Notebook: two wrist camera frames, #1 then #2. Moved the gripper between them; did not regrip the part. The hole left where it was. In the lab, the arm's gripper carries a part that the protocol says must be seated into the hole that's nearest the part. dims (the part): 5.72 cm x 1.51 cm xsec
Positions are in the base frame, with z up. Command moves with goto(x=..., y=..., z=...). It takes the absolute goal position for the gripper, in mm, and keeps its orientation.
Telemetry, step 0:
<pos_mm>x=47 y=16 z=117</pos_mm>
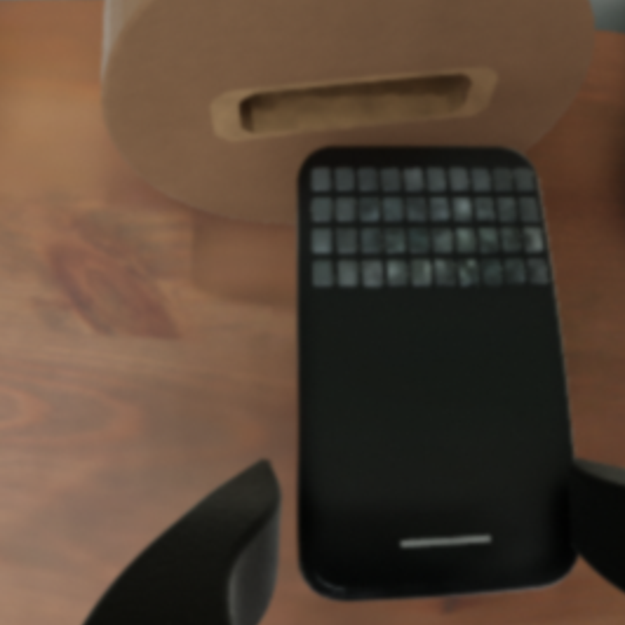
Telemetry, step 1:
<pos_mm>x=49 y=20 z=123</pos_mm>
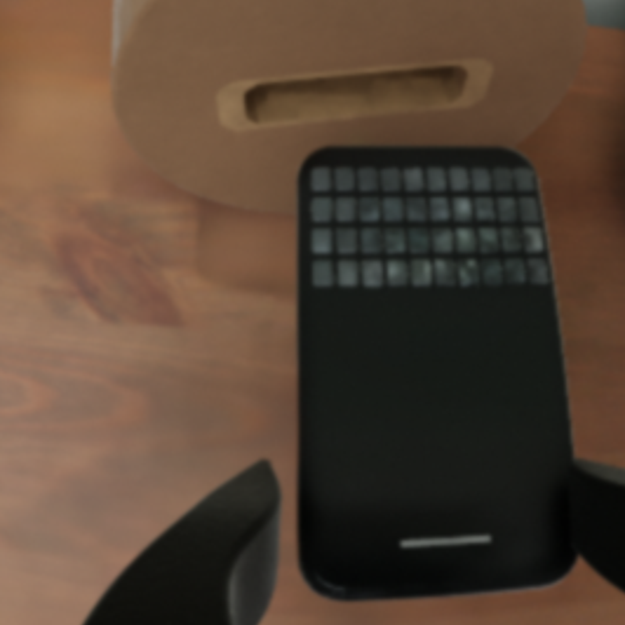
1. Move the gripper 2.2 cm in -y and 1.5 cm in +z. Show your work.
Now at x=49 y=20 z=123
Move by x=0 y=-22 z=15
x: 49 + 0 = 49
y: 20 - 22 = -2
z: 123 + 15 = 138
Answer: goto(x=49, y=-2, z=138)
